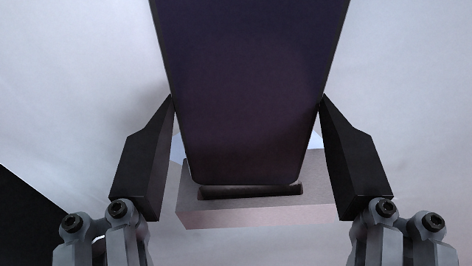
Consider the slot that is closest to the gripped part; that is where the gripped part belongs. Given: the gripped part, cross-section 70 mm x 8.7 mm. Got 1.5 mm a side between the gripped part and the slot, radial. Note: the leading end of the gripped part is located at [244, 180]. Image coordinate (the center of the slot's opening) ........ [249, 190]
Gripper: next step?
Tilt the gripped part's back end 6.9 degrees to the left, pivoting on its leading end. Shift the gripped part 2 mm to the right and 3 mm nearer to the camera. Then push it straight in.
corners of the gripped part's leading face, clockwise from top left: [199, 176], [289, 175], [291, 186], [198, 186]
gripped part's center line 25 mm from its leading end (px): [245, 159]
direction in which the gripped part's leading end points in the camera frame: [0.01, 0.64, 0.76]
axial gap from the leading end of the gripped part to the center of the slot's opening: 8 mm
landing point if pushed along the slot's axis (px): [245, 186]
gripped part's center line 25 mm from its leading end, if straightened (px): [240, 159]
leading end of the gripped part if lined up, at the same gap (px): [247, 184]
